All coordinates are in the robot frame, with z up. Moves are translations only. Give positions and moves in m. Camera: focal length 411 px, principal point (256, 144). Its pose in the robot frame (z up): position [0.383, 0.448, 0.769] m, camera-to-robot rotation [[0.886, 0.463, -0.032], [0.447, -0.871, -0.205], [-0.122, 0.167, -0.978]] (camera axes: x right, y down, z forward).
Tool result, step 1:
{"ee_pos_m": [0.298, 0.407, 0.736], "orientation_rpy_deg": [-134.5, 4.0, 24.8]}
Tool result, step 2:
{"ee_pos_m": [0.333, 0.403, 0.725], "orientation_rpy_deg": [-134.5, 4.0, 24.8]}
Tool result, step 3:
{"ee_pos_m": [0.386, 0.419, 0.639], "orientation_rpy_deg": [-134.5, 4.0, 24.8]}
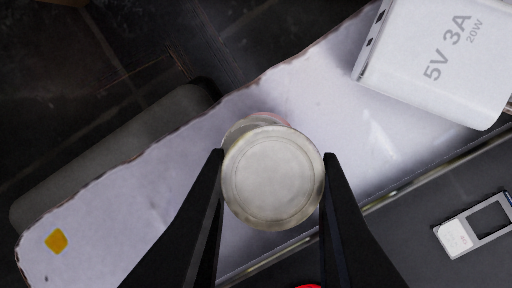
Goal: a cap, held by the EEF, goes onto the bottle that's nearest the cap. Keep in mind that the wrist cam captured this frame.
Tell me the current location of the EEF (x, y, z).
[0.386, 0.419, 0.639]
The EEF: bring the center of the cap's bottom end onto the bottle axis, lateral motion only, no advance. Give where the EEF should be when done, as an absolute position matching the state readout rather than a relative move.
[0.379, 0.419, 0.639]
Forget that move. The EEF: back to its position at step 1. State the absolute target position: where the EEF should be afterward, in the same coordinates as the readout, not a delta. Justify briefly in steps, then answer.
Now at [0.386, 0.419, 0.639]
Move by [-0.088, -0.012, 0.097]
x: 0.386 - 0.088 = 0.298
y: 0.419 - 0.012 = 0.407
z: 0.639 + 0.097 = 0.736
=> [0.298, 0.407, 0.736]
